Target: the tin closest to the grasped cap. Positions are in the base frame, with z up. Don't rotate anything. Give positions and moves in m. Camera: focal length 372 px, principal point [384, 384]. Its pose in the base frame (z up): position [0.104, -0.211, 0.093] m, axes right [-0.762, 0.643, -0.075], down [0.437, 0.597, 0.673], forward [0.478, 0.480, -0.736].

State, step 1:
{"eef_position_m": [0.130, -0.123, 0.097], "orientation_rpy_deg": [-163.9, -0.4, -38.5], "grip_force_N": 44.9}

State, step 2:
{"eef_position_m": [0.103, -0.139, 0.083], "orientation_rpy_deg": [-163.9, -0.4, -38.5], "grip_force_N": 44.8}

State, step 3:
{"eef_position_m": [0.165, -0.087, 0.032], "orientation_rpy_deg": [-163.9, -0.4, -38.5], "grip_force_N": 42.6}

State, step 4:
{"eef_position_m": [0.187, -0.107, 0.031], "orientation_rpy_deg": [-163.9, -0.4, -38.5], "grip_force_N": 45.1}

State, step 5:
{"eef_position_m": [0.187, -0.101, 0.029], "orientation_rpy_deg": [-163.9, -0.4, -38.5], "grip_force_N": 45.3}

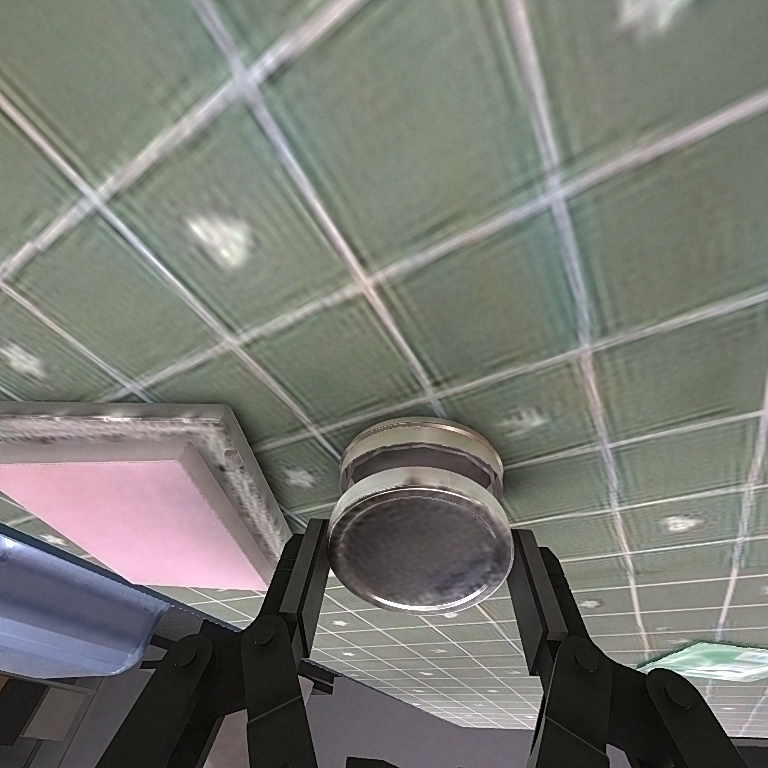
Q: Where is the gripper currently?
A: [0.187, -0.101, 0.029]
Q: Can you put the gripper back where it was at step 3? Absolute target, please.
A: [0.165, -0.087, 0.032]
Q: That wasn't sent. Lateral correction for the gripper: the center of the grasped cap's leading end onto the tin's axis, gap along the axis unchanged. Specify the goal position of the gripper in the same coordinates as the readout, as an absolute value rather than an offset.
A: [0.183, -0.105, 0.029]
